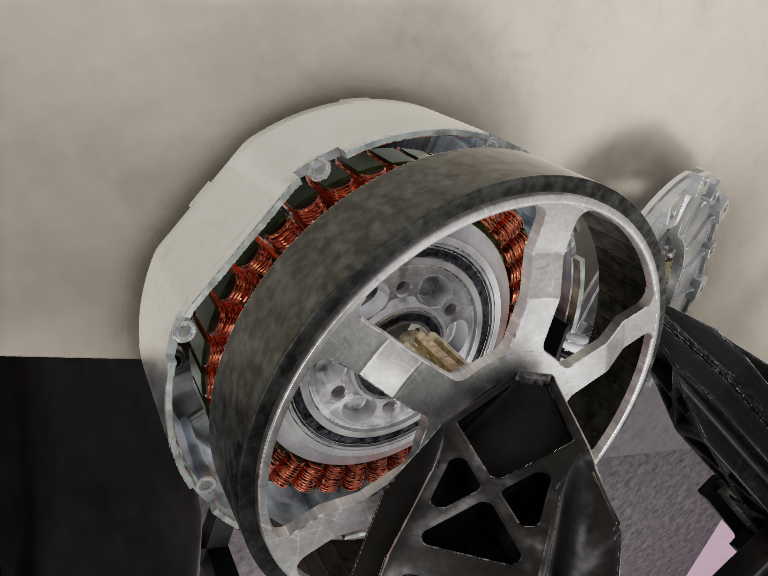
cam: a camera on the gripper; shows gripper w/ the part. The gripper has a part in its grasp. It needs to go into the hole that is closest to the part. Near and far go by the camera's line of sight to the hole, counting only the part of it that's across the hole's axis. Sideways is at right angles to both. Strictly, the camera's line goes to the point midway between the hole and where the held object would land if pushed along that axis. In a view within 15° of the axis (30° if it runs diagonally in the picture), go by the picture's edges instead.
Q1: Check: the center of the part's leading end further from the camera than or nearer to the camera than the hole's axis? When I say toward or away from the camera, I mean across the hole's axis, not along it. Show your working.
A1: Leading end at (407, 342), hole at (400, 355)
Gap along the axis ≈ 2.0 mm
Pushed straight in, it lands at (402, 337)
Its miss has a component of 11.6 px nearer to the camera
Scale that way ≈ 3.45 px/mm
Offset = 11.6 / 3.45 = 3.4 mm
Final answer: Nearer

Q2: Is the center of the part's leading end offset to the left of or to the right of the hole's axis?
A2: Right
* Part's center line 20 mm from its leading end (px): (465, 400)
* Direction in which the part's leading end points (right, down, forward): [-0.49, -0.44, 0.75]
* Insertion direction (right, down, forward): [-0.48, -0.44, 0.76]
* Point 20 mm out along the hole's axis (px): (455, 413)
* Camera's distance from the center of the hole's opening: 12.9 cm
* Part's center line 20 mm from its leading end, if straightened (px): (464, 400)
